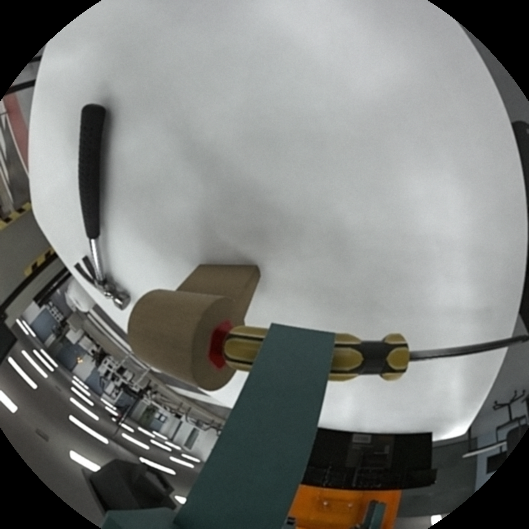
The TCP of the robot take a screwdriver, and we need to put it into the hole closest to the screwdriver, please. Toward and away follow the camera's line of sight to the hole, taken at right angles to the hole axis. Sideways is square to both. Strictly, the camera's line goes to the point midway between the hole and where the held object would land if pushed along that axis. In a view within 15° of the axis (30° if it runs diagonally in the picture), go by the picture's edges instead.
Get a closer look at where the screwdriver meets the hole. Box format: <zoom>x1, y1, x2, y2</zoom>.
<zoom>120, 230, 370, 480</zoom>
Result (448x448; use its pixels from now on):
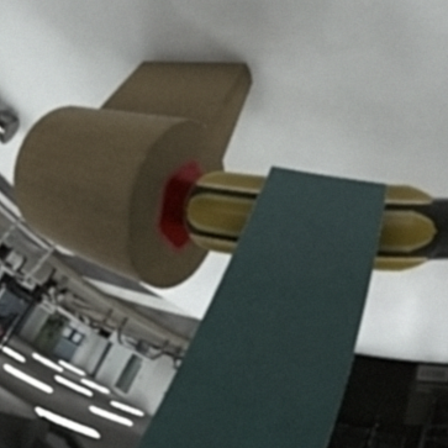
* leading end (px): (189, 206)
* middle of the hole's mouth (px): (185, 206)
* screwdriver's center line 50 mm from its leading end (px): (390, 228)
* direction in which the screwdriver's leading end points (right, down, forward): [-0.97, -0.03, 0.25]
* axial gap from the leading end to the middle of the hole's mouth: 5.6 mm
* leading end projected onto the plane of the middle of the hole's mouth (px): (171, 202)
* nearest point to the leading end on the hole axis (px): (202, 210)
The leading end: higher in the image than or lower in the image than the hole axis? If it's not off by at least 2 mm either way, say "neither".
neither
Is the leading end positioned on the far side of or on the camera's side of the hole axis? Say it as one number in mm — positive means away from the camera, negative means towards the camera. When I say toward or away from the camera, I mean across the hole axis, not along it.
-7.6
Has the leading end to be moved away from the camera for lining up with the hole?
yes
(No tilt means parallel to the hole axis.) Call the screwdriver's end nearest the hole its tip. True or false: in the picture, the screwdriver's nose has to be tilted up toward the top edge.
True
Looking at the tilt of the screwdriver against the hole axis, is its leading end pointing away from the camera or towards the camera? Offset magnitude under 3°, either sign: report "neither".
towards
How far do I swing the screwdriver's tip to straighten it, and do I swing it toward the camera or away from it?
8°, away from the camera
